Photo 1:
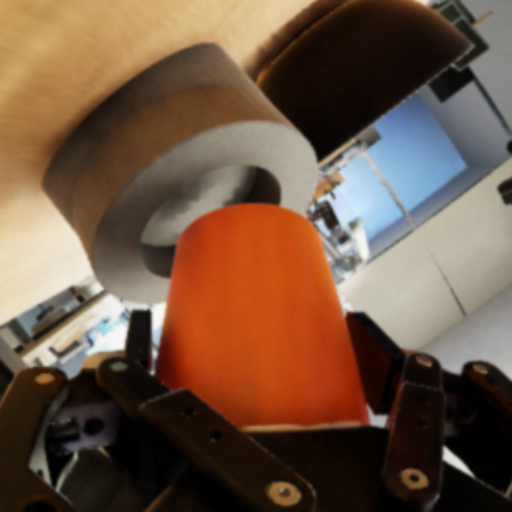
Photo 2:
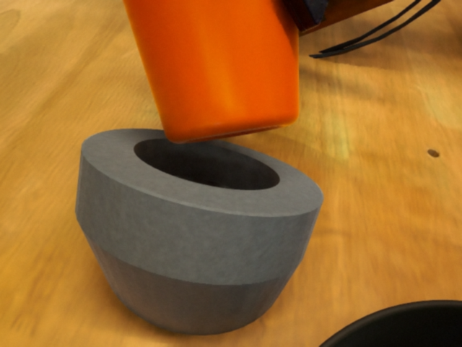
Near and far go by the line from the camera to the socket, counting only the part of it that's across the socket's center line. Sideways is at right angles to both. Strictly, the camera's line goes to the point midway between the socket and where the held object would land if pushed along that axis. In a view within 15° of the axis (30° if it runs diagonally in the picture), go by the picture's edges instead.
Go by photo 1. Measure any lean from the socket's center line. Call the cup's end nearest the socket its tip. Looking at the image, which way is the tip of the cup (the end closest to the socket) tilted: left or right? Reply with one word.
right

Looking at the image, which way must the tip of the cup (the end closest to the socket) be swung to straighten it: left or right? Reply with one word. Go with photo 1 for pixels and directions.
left

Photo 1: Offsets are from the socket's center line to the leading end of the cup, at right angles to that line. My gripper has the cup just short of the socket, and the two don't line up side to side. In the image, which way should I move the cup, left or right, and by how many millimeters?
Left, 8 mm

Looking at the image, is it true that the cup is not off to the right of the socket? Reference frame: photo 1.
No

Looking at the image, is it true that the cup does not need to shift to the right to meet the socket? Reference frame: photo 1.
Yes
